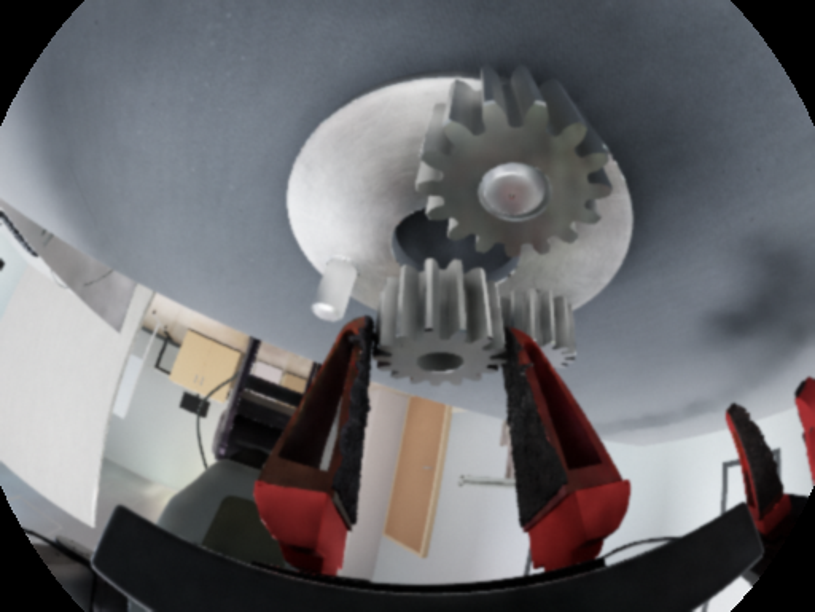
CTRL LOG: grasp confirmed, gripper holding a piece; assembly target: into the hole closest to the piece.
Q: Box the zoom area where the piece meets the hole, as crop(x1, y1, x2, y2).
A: crop(350, 140, 580, 370)
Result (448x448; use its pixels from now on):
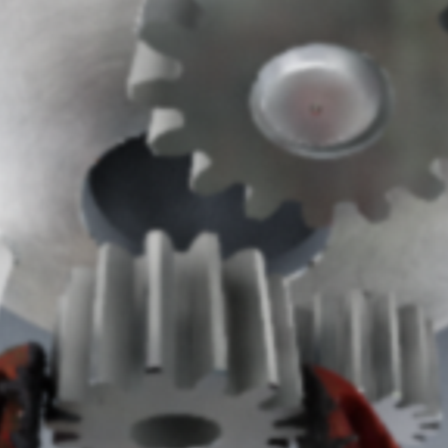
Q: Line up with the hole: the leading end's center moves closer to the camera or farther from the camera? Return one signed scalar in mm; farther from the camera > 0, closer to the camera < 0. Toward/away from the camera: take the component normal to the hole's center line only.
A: -1
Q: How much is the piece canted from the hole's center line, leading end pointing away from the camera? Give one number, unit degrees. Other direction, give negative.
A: +5
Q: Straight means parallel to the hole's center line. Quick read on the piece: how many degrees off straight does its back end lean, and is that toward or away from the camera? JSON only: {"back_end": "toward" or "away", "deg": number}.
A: {"back_end": "toward", "deg": 5}
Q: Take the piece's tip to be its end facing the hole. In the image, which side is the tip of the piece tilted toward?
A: Left
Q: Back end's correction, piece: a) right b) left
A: b
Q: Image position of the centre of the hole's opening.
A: [205, 222]
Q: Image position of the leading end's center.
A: [174, 309]
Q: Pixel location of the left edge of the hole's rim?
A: [80, 208]
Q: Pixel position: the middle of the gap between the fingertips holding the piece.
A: [172, 385]
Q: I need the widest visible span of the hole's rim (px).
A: 252 px
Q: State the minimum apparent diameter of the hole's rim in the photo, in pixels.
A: 163 px
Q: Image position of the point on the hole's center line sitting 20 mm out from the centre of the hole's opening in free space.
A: [195, 307]
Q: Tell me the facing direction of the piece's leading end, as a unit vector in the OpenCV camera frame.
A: [0.05, -0.82, 0.57]
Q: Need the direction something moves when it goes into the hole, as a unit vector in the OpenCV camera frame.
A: [0.18, -0.86, 0.48]
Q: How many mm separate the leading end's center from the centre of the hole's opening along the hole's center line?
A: 21 mm
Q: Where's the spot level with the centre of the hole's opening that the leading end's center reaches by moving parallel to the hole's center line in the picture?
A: [186, 223]
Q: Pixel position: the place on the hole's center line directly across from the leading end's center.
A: [194, 309]
